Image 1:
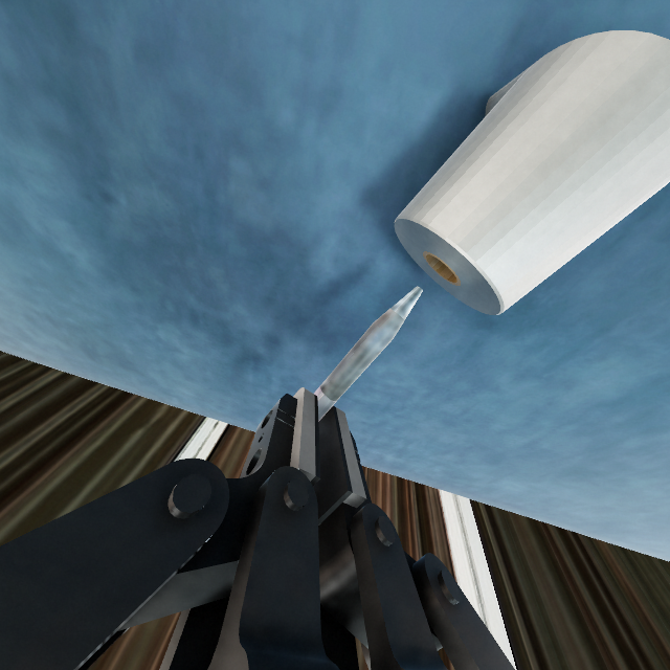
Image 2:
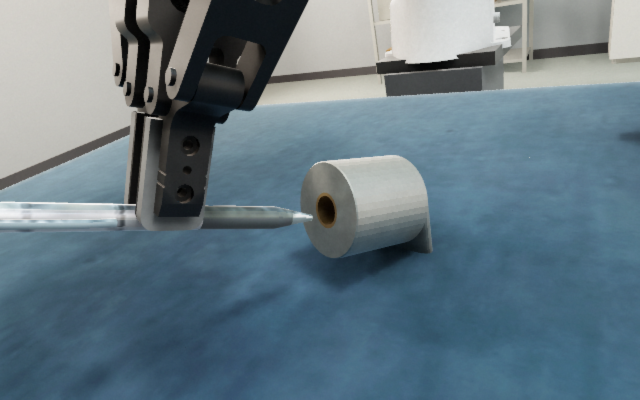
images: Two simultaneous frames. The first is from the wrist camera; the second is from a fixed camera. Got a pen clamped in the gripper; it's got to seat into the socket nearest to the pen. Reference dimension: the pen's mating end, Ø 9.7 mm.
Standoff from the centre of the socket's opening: 8.9 mm
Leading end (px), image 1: (419, 288)
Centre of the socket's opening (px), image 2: (326, 210)
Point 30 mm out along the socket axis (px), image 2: (269, 219)
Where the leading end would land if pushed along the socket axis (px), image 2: (326, 214)
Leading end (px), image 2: (311, 217)
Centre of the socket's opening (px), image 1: (441, 268)
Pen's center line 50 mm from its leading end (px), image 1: (335, 385)
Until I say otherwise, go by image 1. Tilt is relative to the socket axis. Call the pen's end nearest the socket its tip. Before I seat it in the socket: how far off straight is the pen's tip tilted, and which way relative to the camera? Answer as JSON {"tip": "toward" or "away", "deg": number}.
{"tip": "away", "deg": 7}
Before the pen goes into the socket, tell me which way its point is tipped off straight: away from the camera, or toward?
Away
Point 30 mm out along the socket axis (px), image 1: (378, 328)
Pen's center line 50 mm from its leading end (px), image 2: (208, 217)
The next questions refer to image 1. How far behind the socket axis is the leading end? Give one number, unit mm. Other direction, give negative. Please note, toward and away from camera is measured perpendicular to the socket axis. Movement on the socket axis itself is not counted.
+2.1
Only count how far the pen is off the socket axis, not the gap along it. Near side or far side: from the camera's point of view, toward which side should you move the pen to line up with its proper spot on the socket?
Near side
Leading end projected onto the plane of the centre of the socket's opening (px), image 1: (439, 269)
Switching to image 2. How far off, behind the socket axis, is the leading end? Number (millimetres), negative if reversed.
0.0
